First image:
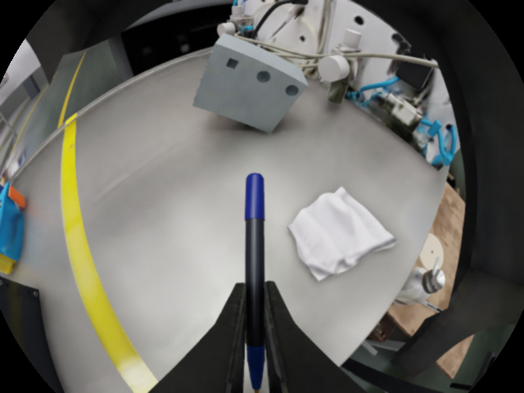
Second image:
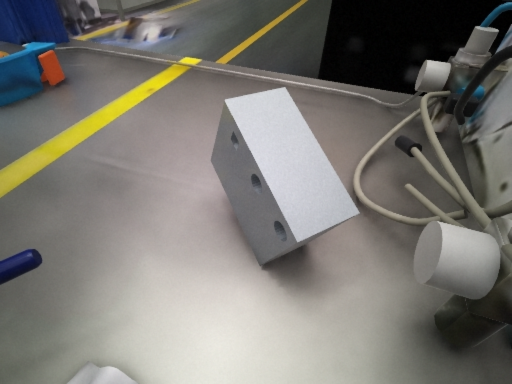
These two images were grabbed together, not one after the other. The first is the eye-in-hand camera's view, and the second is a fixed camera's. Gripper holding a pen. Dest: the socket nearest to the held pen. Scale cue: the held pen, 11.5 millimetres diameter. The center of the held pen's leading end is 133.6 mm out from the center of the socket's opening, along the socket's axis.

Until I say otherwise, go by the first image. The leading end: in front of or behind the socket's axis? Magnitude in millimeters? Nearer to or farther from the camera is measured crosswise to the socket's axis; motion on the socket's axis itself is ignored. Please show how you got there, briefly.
The first image: leading end at (254, 176), socket at (263, 76)
The second image: leading end at (37, 256), socket at (256, 184)
Let g be the gap along the axis, d the offset away from the first image's camera, and s the offset to the right in the first image
s ≈ -6.6 mm
In the first image it looks 58.8 mm out along the axis: 0.42 g + 0.91 d + 0.03 s = 58.8
In the second image it looks 125.2 mm out along the axis: 0.92 g + 0.28 d - 0.29 s = 125.2
Solving: g = 133.0 mm, d = 3.5 mm
=> Behind, 3.5 mm
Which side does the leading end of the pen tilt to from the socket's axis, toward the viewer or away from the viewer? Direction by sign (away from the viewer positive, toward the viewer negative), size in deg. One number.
-9
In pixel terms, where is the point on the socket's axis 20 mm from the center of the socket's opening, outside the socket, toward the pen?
(263, 84)
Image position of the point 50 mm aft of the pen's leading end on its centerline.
(254, 259)
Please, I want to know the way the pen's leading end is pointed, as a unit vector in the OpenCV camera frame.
[-0.01, -0.93, 0.37]
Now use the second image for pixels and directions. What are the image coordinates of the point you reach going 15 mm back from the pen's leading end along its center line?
(6, 270)
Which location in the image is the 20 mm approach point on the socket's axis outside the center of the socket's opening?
(230, 193)
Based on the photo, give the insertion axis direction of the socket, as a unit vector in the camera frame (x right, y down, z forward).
[0.87, -0.31, 0.39]
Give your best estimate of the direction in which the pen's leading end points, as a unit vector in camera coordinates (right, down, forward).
[0.86, -0.43, 0.29]
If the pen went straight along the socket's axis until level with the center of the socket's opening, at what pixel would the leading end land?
(251, 182)
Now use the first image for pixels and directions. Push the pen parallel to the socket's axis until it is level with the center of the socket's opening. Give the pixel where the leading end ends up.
(257, 79)
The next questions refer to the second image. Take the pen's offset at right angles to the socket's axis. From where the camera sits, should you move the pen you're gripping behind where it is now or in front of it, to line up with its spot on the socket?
In front
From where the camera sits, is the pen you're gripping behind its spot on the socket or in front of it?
Behind
